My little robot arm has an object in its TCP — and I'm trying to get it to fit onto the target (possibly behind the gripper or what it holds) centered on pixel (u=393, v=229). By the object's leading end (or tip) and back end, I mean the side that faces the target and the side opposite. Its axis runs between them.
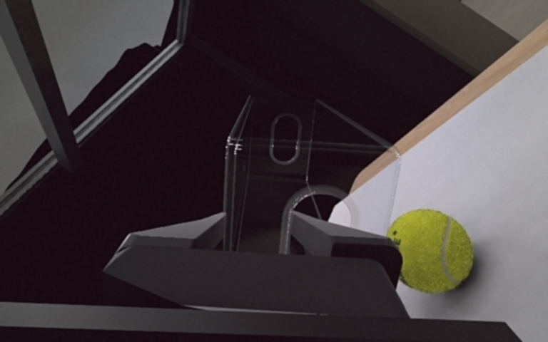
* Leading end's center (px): [331, 173]
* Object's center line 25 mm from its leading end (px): [300, 170]
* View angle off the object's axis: 78°
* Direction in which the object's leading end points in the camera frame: [1.00, 0.07, 0.05]
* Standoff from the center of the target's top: 67.0 mm
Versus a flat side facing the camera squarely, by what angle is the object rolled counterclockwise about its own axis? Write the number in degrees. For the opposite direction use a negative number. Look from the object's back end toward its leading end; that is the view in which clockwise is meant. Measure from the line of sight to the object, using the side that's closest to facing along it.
-16
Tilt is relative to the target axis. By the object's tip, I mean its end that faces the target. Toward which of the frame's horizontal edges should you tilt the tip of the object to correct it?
Toward the bottom edge
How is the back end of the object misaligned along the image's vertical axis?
Tilted down
